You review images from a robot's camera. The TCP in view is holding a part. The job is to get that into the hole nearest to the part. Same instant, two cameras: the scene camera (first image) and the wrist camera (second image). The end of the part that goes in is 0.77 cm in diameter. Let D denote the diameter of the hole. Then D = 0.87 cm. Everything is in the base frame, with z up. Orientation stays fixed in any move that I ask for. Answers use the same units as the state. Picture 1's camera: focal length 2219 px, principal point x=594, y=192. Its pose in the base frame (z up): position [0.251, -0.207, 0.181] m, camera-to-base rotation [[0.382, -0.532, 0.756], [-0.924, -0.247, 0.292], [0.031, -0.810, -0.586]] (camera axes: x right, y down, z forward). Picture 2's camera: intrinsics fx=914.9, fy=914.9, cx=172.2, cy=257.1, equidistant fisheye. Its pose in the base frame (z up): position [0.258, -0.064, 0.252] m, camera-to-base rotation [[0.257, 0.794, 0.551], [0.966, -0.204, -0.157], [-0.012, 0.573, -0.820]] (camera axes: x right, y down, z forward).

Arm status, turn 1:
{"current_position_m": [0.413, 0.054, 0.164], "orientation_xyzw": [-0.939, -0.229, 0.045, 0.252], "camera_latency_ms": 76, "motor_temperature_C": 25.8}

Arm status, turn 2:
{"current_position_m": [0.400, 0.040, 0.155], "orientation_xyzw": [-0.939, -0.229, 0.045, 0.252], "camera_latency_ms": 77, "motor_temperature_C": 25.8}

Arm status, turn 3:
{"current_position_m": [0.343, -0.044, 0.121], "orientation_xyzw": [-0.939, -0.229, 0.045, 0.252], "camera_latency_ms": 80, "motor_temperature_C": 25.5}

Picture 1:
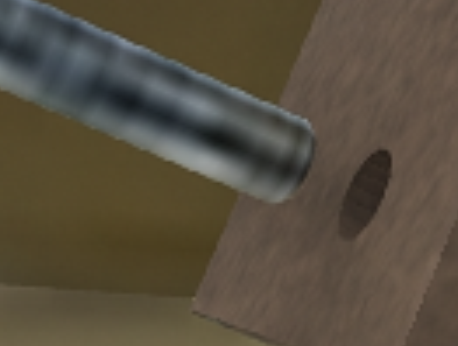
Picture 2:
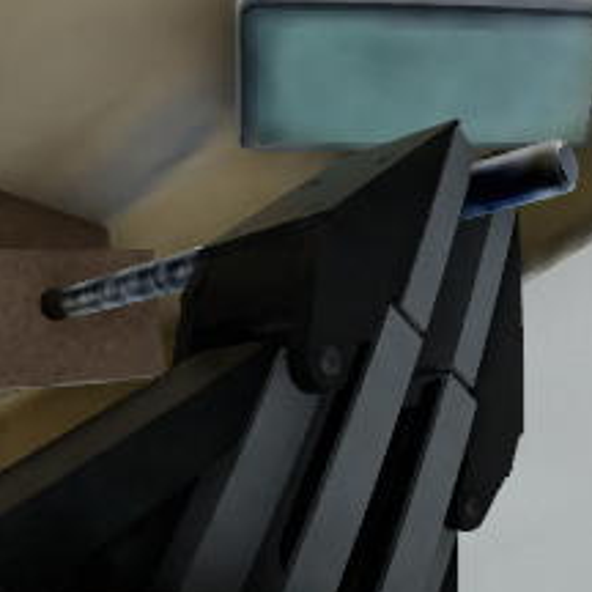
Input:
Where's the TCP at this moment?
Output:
[0.343, -0.044, 0.121]
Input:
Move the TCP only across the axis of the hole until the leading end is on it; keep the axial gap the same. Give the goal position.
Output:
[0.342, -0.045, 0.122]
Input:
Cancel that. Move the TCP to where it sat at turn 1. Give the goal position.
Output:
[0.413, 0.054, 0.164]
